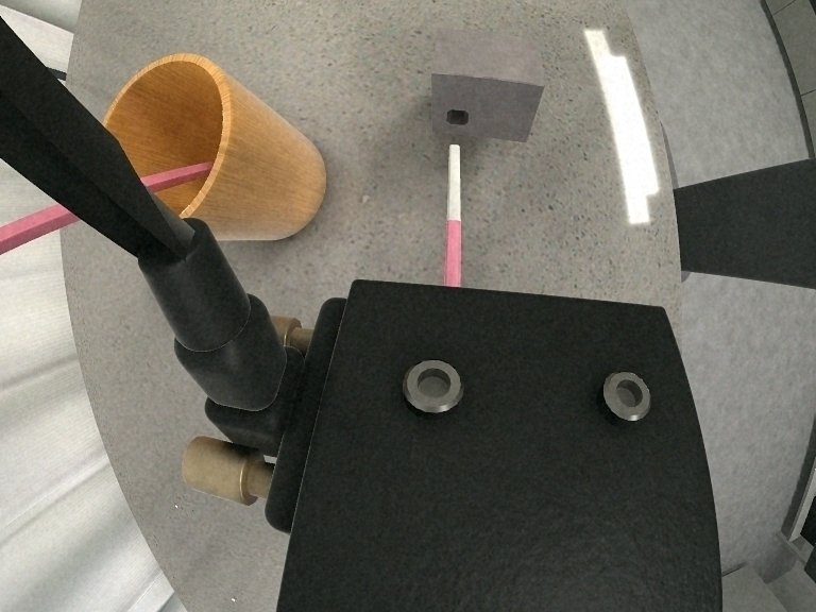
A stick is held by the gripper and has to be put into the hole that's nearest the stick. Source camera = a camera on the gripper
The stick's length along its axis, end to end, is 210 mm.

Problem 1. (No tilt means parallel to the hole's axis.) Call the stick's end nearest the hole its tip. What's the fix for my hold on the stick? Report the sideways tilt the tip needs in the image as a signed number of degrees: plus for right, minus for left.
4°
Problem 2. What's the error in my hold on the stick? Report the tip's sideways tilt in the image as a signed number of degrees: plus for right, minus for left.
-4°
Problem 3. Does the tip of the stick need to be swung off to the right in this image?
Yes.
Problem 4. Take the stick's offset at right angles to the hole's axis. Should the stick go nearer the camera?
No
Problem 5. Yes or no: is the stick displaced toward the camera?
Yes
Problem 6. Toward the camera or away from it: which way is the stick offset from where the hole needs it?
Toward
